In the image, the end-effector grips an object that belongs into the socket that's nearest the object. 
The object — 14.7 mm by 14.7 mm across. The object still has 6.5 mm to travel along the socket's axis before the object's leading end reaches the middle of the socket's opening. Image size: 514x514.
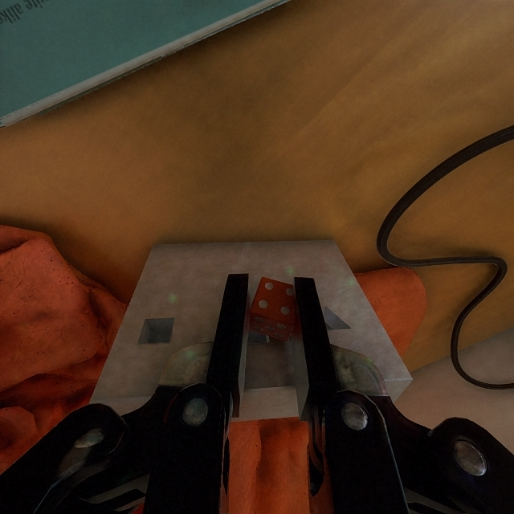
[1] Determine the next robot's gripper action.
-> Tilt the object's rear end 13° away from the camera, pivoting on its leading end. Turn it 21° counterclockwise, as seen from its rear end. Shift the object 10.0 mm left and 0.8 mm away from the camera. Then slide it straight in.
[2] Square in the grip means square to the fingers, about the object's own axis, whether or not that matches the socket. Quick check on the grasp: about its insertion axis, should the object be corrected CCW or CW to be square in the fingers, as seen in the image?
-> CCW
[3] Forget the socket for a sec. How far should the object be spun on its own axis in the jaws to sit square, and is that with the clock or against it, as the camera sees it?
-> 15 degrees against the clock
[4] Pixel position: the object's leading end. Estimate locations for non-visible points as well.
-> (273, 318)
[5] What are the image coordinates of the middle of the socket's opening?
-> (246, 325)
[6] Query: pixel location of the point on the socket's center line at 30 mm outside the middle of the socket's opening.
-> (247, 267)
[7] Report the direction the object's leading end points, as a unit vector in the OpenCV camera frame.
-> [-0.03, 0.63, 0.78]
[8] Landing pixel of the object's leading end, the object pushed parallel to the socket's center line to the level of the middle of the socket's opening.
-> (272, 329)
